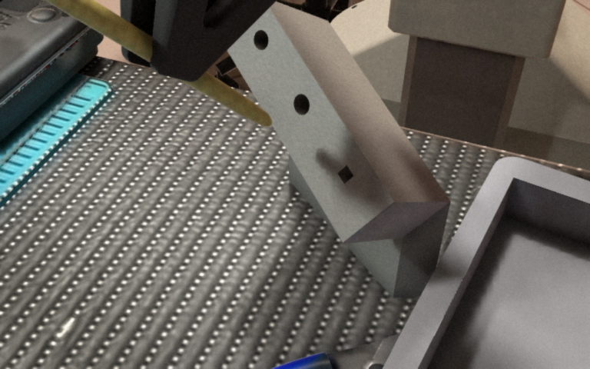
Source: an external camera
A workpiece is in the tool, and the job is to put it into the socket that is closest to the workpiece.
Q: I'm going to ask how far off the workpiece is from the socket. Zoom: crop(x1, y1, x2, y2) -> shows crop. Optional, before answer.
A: crop(190, 50, 350, 210)
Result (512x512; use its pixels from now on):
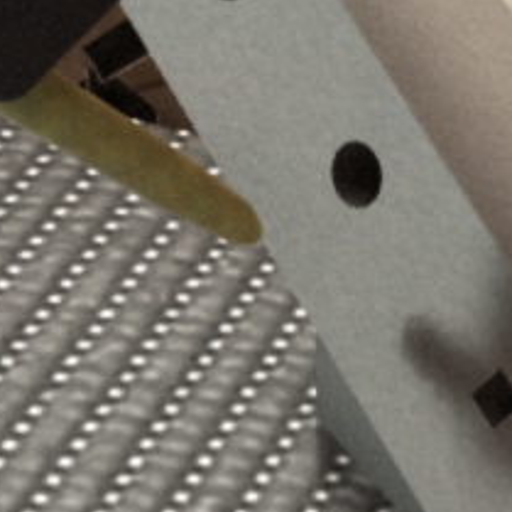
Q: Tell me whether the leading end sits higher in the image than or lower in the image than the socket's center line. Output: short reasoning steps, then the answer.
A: Leading end at (251, 229), socket at (356, 174)
Gap along the axis ≈ 24.4 mm
Pushed straight in, it lands at (388, 249)
Its miss has a component of 68.4 px toward the bottom of the picture
Scale that way ≈ 9.42 px/mm
Offset = 68.4 / 9.42 = 7.3 mm
=> Lower
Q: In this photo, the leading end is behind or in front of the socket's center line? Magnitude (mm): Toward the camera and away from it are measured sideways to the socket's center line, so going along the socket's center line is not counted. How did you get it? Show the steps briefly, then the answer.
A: Leading end at (251, 229), socket at (356, 174)
Gap along the axis ≈ 24.4 mm
Pushed straight in, it lands at (388, 249)
Its miss has a component of 43.3 px toward the viewer
Scale that way ≈ 7.72 px/mm
Offset = 43.3 / 7.72 = 5.6 mm
=> 5.6 mm in front
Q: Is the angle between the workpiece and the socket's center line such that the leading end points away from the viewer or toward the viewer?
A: Away
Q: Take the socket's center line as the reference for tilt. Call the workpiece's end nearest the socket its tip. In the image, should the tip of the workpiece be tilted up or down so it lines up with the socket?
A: up
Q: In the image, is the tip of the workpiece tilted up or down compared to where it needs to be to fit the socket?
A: down
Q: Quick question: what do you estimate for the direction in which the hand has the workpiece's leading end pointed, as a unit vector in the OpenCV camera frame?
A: [0.45, 0.22, 0.86]
